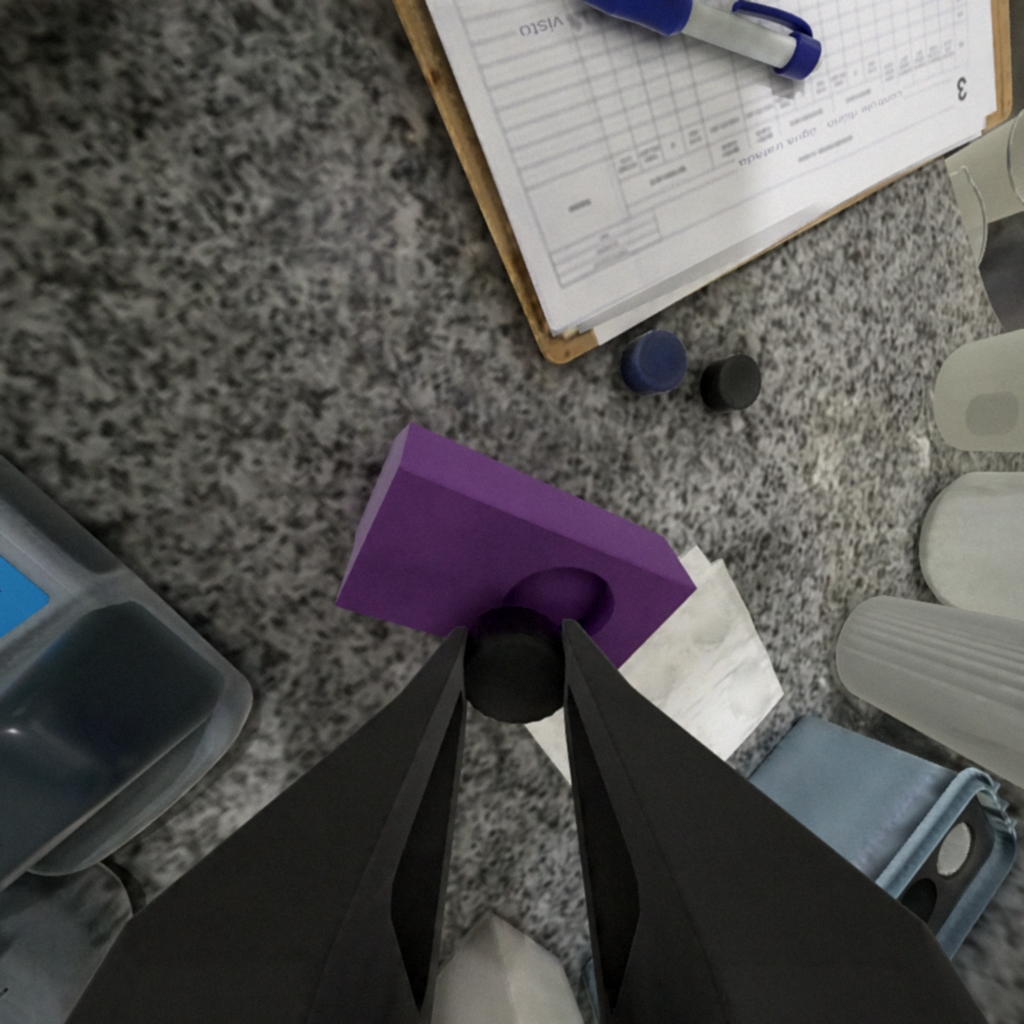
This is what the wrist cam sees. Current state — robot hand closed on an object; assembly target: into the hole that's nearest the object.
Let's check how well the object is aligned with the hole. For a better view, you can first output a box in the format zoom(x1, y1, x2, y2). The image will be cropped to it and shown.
zoom(390, 430, 770, 810)
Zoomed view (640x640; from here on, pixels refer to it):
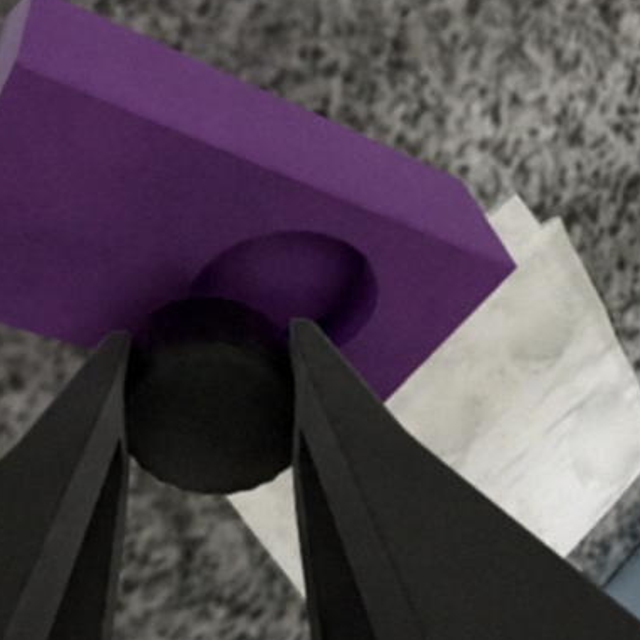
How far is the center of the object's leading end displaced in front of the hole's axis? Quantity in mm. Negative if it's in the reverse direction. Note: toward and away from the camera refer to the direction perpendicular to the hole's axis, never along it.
-2.5
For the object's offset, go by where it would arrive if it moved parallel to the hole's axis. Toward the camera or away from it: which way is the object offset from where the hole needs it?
Away
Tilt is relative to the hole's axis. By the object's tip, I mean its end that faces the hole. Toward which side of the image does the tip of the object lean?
Right
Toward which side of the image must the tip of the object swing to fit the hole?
Left
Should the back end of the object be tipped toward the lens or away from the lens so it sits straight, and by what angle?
Away from the lens, 14.2°
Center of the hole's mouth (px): (283, 303)
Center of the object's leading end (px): (209, 367)
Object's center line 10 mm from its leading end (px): (209, 411)
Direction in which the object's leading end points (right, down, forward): [0.00, -0.34, 0.94]
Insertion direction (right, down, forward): [-0.10, -0.54, 0.83]
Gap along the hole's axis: 7.7 mm
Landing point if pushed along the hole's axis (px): (204, 328)
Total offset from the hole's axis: 13.5 mm
